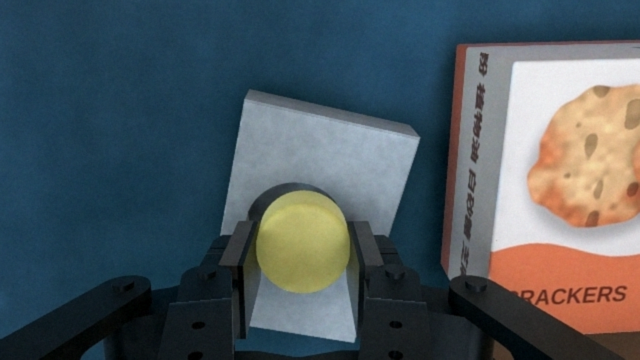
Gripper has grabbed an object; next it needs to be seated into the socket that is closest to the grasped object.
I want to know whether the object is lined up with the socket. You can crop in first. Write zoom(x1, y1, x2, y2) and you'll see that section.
zoom(230, 130, 420, 320)
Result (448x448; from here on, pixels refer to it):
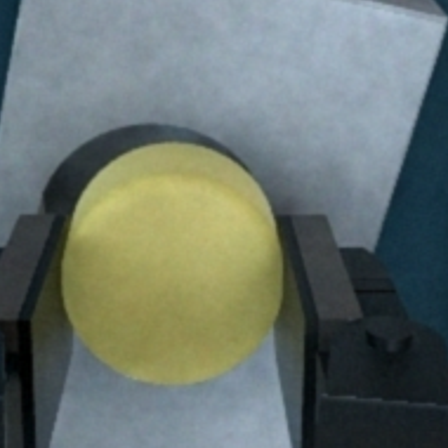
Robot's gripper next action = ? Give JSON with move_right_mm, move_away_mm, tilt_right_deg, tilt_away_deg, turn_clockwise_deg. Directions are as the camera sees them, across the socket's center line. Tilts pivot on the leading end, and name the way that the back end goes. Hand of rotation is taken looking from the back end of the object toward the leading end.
{"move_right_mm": -3.2, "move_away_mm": 0.8, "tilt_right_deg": 1, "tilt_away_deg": 9, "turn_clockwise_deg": 0}
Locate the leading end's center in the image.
[173, 242]
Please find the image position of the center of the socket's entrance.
[152, 230]
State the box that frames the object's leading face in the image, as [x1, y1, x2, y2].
[70, 142, 275, 338]
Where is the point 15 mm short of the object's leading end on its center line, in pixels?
[172, 277]
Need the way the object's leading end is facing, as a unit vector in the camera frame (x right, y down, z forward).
[-0.03, -0.21, 0.98]
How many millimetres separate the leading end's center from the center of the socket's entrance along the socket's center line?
6 mm
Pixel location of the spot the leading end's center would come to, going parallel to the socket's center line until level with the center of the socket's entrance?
[172, 225]
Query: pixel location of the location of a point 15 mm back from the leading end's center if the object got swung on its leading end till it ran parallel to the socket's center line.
[174, 294]
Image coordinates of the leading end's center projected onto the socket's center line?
[152, 247]
